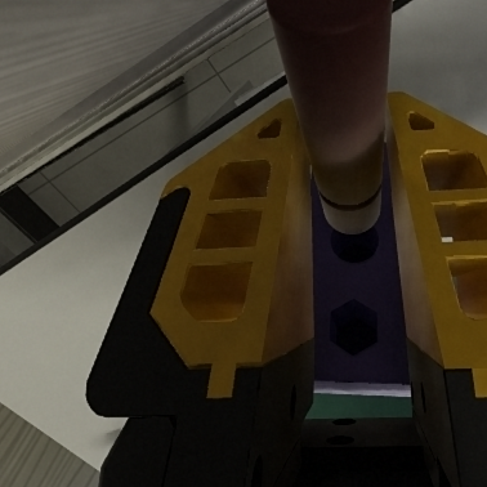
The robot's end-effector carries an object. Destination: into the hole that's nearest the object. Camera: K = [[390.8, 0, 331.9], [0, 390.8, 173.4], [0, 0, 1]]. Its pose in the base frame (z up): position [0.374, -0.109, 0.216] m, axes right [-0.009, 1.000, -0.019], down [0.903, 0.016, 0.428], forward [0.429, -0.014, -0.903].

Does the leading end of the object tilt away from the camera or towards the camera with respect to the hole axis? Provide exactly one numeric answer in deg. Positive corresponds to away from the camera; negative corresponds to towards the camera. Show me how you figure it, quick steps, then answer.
Leading end at (352, 208)
50 mm back along its center line: (343, 127)
If it were straight, that would be at (343, 110)
The difference has a component of 15.7 px towards the camera
At about 3.16 px/mm, that's 15.7 / 3.16 = 5.0 mm
Its back end leans asin(5.0 / 50) = 6° that way, so its leading end points away from the camera
Final answer: 6

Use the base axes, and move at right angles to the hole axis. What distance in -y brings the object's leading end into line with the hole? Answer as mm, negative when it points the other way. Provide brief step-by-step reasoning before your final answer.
Move right ≈ -0.2 mm, along [-0.11, 0.99, -0.02]
Move away from the camera ≈ 2.3 mm, along [-0.51, -0.07, -0.86]
y: -0.2 × 0.99 + 2.3 × -0.07 = -0.4 mm
Final answer: 0.4

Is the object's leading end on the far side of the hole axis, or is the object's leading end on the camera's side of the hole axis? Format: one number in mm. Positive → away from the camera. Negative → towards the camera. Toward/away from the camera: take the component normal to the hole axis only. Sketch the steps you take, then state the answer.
Leading end at (352, 208), hole at (354, 239)
Gap along the axis ≈ 31.6 mm
Pushed straight in, it lands at (355, 244)
Its miss has a component of 5.1 px towards the camera
Scale that way ≈ 2.23 px/mm
Offset = 5.1 / 2.23 = 2.3 mm
Final answer: -2.3

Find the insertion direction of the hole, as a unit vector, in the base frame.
[0.85, 0.08, -0.52]

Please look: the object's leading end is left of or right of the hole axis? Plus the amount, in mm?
right, 0.2 mm
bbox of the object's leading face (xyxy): [324, 183, 380, 235]
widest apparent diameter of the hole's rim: 49 px
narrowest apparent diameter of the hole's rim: 45 px
